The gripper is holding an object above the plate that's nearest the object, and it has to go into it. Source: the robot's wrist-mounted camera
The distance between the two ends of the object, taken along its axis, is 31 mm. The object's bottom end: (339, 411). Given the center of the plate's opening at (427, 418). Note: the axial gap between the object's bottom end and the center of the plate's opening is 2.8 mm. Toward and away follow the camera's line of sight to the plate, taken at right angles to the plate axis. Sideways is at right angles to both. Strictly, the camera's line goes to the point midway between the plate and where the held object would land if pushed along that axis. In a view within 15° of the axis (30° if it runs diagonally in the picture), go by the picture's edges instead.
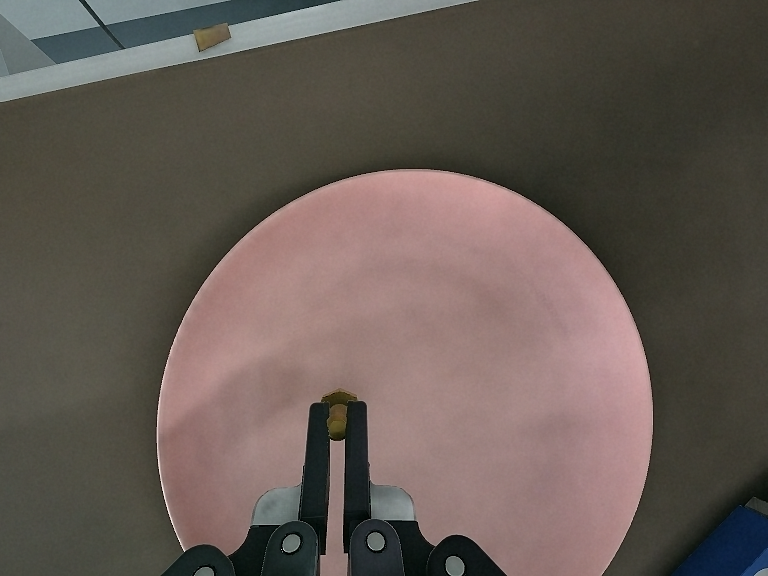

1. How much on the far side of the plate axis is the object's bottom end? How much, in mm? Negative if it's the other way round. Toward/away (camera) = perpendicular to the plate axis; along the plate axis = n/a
-20.2

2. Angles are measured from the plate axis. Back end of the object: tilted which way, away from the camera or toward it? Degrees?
Toward the camera, 5°

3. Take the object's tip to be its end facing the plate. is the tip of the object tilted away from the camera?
yes

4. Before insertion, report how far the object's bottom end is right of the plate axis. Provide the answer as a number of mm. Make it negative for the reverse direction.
-28.1

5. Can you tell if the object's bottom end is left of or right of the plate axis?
left
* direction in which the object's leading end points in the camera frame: [-0.08, 0.12, 0.99]
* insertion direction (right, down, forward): [-0.14, 0.05, 0.99]
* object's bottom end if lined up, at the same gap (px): (429, 419)
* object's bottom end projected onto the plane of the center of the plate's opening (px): (339, 409)
